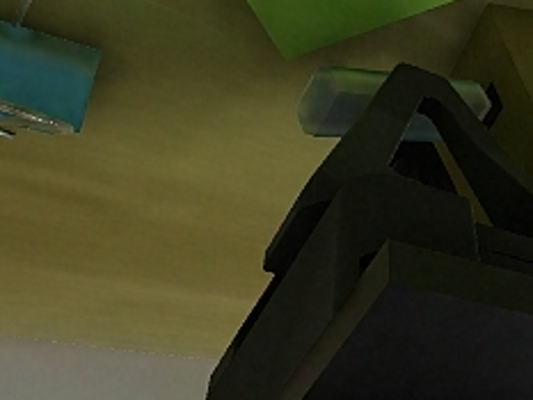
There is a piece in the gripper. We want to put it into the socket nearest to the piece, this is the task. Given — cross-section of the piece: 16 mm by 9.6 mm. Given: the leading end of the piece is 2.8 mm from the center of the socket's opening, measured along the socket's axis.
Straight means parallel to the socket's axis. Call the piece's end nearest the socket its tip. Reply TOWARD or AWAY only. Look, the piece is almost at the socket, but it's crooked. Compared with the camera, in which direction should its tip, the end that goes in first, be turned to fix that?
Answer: TOWARD
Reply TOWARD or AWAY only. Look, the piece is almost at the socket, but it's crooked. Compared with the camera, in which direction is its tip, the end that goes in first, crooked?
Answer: AWAY
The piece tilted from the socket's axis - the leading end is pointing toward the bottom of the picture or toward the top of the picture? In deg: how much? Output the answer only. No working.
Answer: 0°
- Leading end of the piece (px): (474, 112)
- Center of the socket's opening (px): (485, 114)
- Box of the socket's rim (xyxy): [469, 80, 503, 148]
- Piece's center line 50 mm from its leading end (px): (311, 100)
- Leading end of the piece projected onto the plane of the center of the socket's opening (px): (483, 113)
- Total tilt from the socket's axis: 10°
